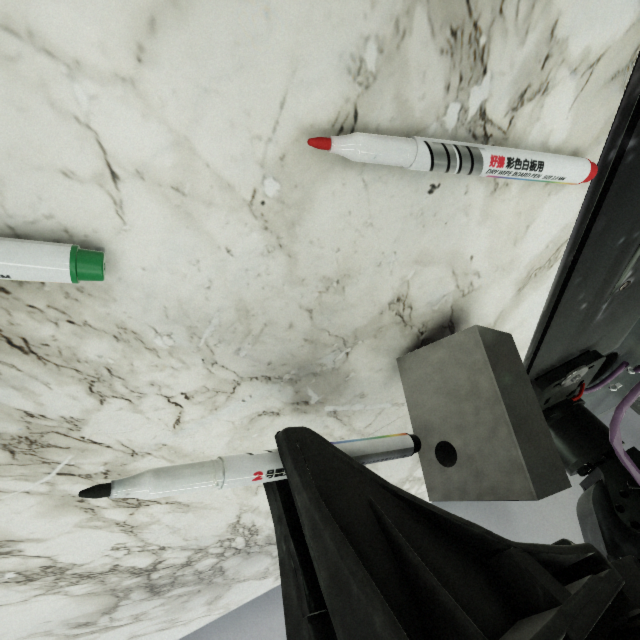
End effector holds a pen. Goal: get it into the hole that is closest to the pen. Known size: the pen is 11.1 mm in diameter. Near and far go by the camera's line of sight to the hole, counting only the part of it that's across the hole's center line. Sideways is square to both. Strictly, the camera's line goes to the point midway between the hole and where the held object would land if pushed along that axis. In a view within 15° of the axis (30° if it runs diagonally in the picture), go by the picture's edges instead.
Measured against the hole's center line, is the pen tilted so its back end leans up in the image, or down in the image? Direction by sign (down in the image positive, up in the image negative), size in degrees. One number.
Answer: 1
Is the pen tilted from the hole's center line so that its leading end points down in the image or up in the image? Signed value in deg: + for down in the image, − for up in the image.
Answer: -1
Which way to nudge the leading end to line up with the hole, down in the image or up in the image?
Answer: Down
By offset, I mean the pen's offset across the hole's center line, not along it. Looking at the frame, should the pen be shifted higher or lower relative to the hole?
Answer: Lower
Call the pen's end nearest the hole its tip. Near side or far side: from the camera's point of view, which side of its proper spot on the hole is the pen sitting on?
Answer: Far side
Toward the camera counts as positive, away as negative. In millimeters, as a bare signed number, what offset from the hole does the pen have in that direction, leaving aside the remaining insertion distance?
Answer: -3
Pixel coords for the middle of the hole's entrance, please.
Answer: (445, 453)
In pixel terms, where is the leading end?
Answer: (414, 443)
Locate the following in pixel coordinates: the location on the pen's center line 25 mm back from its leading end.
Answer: (380, 448)
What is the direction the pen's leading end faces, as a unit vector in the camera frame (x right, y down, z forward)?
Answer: [0.80, 0.13, 0.59]
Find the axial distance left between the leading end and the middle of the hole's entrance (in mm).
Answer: 19
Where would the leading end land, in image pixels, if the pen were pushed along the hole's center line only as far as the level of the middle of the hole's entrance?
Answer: (437, 440)
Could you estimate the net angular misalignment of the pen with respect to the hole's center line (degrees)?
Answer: 1
